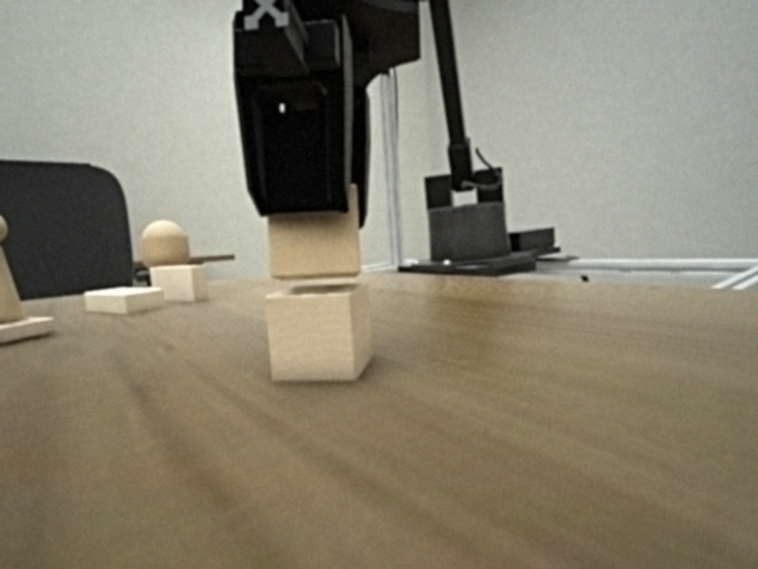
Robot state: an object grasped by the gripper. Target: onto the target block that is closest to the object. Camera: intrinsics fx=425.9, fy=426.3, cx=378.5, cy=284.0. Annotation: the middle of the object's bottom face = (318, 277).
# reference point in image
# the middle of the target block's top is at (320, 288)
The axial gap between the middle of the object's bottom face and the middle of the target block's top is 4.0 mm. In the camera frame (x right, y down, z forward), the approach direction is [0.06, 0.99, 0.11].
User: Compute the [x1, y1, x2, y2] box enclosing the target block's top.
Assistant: [263, 282, 368, 296]
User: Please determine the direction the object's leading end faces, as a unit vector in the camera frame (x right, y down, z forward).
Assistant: [0.05, 1.00, -0.02]
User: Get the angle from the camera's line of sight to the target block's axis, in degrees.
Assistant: 83.7
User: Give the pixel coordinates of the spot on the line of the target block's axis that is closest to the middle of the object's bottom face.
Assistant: (319, 277)
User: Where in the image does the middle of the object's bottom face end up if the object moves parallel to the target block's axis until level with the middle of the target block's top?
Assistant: (319, 289)
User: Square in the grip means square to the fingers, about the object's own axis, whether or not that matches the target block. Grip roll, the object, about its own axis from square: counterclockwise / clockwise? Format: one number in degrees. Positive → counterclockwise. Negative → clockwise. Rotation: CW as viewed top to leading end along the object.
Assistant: 12.0
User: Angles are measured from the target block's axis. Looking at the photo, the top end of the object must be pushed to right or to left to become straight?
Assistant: left
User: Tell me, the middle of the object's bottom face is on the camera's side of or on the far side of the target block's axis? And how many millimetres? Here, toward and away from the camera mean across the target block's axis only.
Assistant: Can't tell exactly from this view: probably between 9.0 mm to the camera's side and 5.0 mm to the far side. A closer look or another angle would help.
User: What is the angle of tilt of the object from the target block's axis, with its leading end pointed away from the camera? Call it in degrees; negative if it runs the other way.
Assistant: -7.4
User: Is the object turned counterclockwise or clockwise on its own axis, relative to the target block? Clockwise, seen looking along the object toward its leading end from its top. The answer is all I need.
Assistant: Counterclockwise
